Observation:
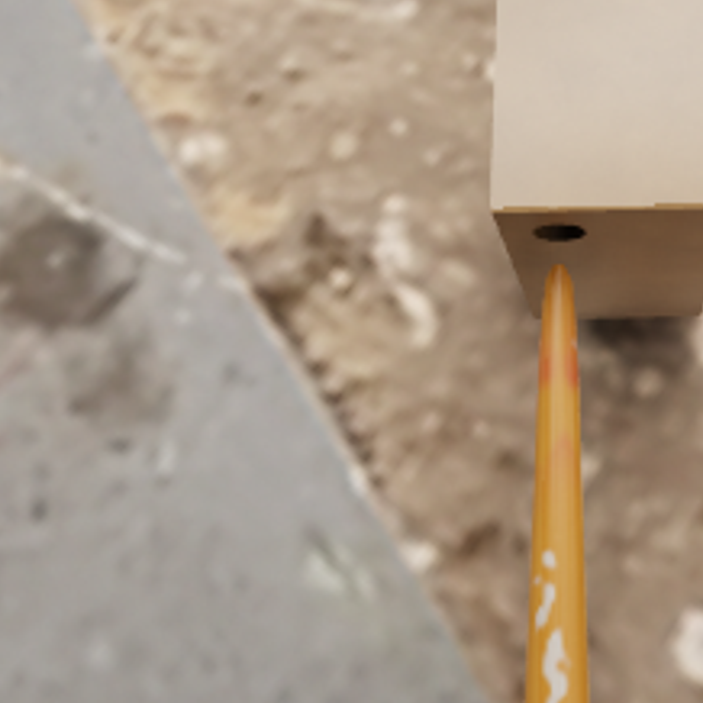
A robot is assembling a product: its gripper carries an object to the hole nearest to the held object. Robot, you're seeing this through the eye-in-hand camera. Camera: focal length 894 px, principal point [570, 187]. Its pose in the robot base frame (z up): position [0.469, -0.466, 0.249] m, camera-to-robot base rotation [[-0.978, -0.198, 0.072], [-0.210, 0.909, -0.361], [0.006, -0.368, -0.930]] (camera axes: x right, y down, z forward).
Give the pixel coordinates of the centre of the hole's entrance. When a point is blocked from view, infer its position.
[559, 232]
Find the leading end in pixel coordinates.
[558, 265]
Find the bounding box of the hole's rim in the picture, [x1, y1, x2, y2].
[532, 224, 585, 241]
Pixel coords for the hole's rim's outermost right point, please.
[586, 232]
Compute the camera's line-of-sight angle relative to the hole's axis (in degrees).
71
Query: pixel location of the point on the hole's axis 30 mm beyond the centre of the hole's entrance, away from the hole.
[558, 423]
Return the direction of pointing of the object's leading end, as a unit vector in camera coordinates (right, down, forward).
[0.00, -0.93, 0.37]
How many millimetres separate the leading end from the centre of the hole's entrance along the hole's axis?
3.2 mm
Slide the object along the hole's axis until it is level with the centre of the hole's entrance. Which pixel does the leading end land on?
[558, 247]
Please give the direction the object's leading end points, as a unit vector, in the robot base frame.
[0.21, -0.98, -0.01]
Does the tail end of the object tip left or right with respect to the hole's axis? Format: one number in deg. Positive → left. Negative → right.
0
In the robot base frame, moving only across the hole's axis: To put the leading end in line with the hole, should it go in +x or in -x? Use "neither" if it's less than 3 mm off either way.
neither
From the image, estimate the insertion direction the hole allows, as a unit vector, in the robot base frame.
[0.21, -0.98, 0.00]
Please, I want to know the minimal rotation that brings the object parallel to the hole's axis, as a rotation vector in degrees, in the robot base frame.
[0, 0, 0]
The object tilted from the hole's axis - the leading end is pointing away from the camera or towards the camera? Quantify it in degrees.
0°
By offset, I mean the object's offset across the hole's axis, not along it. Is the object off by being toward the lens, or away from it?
Away from the lens, 7.9 mm.
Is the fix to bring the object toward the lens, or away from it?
Toward the lens, 7.9 mm.
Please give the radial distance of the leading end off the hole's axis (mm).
7.9
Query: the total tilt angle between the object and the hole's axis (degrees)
0
